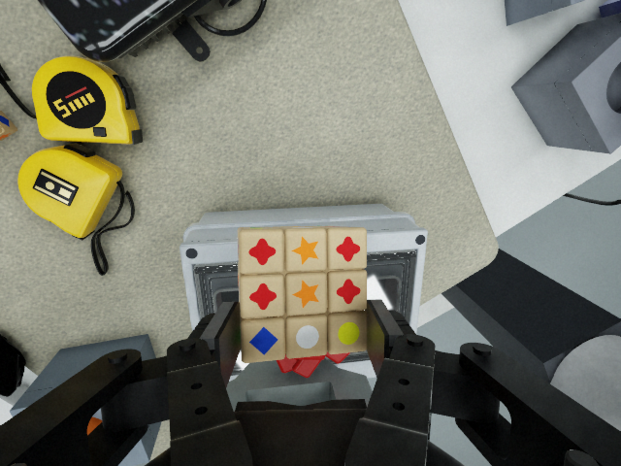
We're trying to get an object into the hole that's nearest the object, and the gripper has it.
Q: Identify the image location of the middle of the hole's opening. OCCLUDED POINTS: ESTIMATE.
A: (293, 422)
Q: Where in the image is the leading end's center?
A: (296, 337)
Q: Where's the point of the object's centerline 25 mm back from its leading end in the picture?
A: (295, 286)
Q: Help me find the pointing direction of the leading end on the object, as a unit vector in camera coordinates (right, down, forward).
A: [0.01, 1.00, 0.04]
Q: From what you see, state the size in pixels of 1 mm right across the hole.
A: 1.8
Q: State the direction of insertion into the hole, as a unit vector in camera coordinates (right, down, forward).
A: [0.00, 0.94, 0.34]
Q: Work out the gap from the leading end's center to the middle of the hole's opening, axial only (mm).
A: 63 mm
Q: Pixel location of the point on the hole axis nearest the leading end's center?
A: (290, 329)
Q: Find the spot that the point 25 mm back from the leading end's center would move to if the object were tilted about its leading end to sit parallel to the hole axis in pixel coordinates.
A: (295, 292)
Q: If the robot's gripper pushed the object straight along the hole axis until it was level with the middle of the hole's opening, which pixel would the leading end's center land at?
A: (298, 432)
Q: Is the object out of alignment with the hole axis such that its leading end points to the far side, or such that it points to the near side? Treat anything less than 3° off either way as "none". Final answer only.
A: near side
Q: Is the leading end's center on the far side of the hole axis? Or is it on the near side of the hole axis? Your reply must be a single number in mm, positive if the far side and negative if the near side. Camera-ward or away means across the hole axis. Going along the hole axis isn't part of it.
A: -6
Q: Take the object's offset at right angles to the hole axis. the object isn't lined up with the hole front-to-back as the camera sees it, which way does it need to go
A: back, away from the camera
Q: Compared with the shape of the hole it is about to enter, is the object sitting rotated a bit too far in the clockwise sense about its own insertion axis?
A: No
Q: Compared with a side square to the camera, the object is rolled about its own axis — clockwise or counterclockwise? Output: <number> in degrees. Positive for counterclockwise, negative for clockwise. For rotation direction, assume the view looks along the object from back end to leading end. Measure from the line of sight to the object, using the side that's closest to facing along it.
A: 10.2
